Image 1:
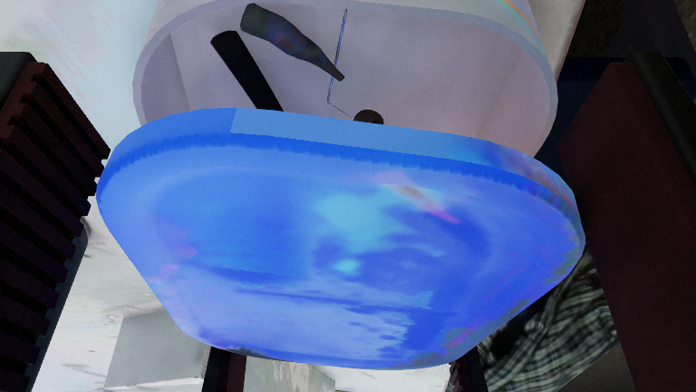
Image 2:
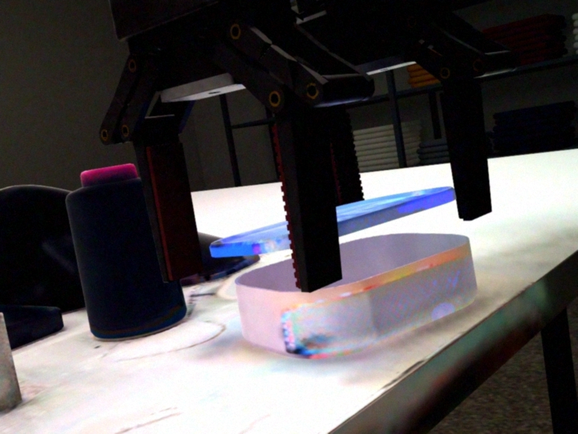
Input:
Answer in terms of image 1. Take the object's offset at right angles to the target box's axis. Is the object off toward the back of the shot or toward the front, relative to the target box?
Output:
Toward the back
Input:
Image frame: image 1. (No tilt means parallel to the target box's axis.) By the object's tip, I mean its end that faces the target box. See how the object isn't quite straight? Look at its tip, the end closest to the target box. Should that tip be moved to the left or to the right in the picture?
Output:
Left
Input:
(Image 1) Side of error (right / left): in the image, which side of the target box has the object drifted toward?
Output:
Left
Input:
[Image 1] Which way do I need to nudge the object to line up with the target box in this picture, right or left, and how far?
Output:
Right, 1 mm
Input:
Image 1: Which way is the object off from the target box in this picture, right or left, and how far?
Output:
Left, 1 mm
